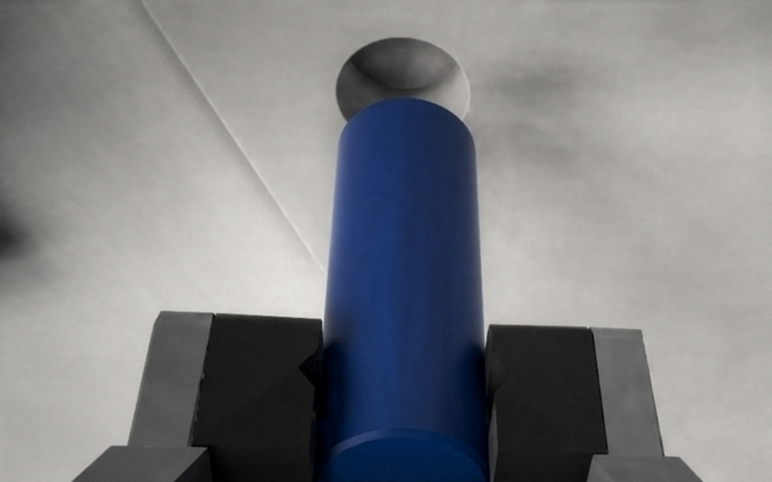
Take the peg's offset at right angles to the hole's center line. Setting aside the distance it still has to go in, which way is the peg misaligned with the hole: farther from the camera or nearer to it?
Nearer

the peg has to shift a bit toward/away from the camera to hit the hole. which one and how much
away, 3.3 mm

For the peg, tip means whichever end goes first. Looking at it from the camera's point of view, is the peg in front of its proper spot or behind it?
front
